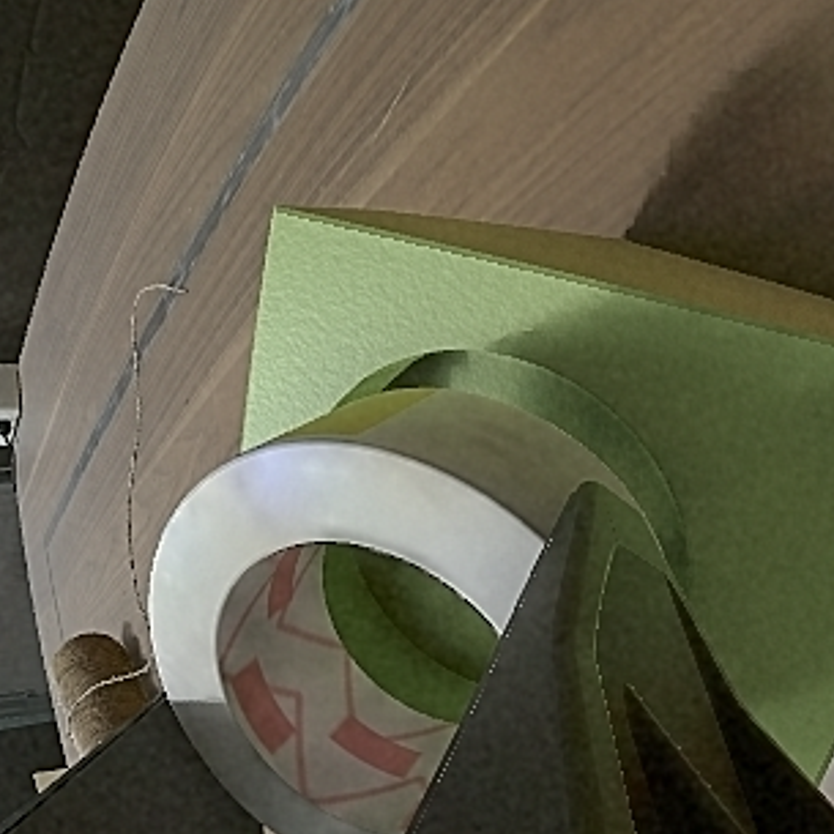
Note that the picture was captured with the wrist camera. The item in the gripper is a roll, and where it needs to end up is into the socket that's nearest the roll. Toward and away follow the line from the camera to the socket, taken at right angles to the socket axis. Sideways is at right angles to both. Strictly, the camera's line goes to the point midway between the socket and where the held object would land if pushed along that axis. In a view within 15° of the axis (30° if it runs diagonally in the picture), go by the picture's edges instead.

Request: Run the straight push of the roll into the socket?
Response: Not yet. Tilt the roll's tail end 3.1° left, pivoting on its leading end. Move the roll 2.3 mm left and 2.3 mm towards the camera. Then push it straight in.
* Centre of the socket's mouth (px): [473, 562]
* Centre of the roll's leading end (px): [449, 606]
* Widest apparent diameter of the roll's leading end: 443 px
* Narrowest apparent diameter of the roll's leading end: 366 px
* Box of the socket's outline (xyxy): [294, 349, 689, 742]
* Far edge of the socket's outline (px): [358, 671]
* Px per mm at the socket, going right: 6.4
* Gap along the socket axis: 10.0 mm
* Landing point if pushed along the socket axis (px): [474, 581]
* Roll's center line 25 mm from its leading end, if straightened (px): [366, 685]
